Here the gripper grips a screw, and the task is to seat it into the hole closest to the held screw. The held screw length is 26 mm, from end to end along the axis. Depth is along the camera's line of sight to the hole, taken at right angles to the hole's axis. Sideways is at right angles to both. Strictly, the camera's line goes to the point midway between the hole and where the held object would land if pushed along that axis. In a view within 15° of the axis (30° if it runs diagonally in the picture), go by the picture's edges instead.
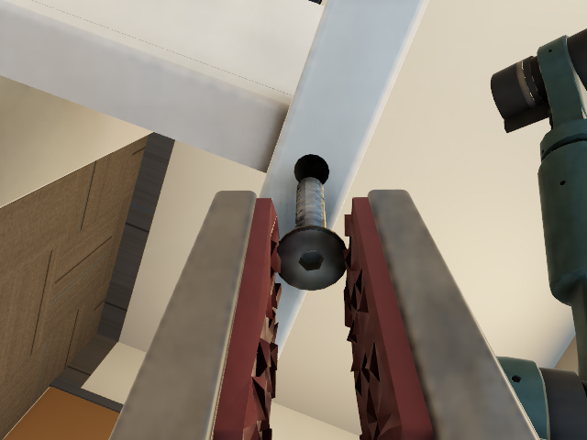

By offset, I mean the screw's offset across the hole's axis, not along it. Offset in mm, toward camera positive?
-3 mm
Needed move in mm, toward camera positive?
3 mm
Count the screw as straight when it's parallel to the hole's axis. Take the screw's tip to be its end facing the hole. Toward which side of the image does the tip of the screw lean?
Left
